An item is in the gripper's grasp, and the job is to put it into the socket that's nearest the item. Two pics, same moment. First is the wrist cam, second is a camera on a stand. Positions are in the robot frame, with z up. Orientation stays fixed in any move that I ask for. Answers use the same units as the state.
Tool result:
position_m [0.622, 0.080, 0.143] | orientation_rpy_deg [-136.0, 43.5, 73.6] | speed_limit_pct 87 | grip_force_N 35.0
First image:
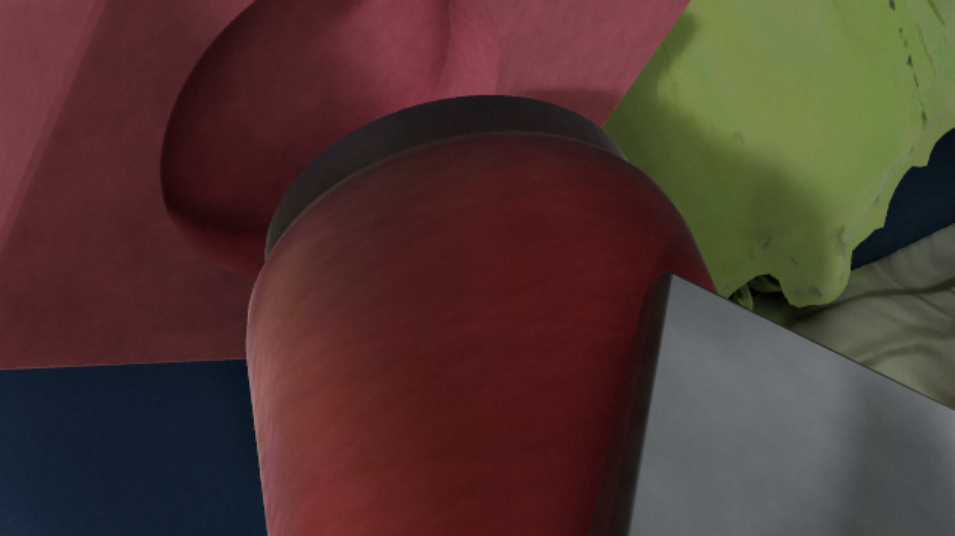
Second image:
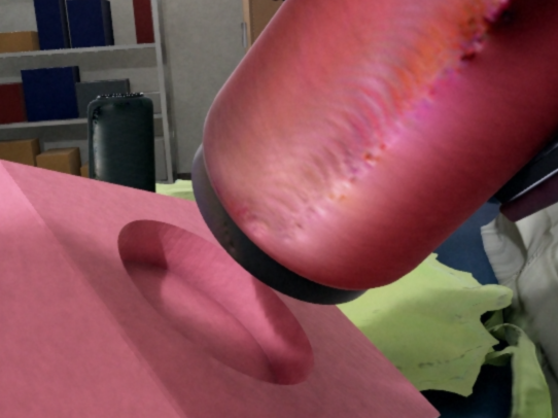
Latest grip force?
35.0 N
